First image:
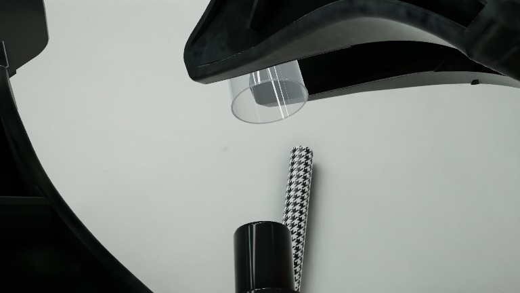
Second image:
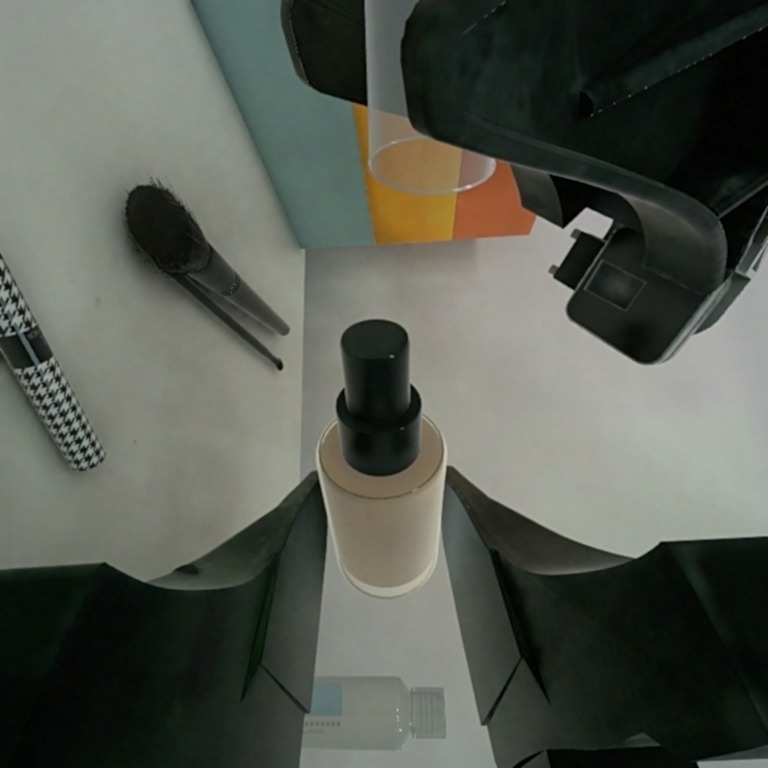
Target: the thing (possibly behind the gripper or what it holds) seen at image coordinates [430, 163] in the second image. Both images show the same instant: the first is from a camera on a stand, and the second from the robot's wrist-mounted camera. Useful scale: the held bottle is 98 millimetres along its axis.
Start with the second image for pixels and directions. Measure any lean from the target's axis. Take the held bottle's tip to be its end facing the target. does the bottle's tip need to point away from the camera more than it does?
no
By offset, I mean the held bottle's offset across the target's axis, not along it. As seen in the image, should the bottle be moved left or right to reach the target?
Right
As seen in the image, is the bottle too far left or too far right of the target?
Too far left
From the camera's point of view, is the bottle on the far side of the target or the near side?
The near side
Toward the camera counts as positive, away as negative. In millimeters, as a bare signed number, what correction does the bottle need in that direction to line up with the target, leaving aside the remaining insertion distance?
-8.7
